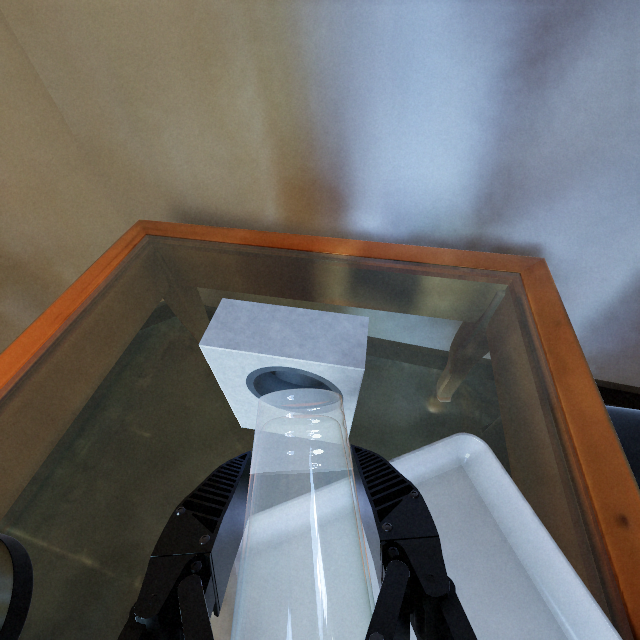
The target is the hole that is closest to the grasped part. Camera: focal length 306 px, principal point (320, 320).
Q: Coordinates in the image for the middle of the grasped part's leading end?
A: (300, 398)
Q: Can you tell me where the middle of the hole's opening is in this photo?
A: (294, 392)
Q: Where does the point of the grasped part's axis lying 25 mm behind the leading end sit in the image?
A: (301, 443)
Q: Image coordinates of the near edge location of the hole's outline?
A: (298, 373)
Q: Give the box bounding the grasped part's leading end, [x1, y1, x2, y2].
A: [258, 386, 341, 407]
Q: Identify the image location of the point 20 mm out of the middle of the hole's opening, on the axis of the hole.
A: (287, 422)
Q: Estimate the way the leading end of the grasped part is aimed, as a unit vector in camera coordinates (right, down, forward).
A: [-0.05, -0.88, 0.46]
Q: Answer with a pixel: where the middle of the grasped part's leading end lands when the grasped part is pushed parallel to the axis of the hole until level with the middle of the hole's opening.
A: (303, 385)
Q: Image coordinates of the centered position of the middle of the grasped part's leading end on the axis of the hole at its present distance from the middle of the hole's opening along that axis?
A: (291, 405)
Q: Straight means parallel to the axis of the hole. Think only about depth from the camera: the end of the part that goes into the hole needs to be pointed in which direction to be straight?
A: Away from the camera
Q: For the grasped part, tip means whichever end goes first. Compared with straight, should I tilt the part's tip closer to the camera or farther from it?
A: Farther from the camera.
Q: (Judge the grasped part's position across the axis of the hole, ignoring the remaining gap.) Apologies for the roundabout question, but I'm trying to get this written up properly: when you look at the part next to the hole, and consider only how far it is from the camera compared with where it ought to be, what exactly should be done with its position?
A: Move it farther from the camera
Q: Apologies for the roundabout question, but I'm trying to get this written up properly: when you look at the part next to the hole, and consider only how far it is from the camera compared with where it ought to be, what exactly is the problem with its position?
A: It's too close to the camera
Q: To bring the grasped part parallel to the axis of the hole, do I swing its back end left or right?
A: left
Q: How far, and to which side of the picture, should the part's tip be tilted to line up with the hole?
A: 13.8° to the right
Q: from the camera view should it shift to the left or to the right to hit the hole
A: to the left
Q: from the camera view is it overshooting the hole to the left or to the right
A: to the right
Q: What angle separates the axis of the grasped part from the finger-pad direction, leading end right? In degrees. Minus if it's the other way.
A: 0.5
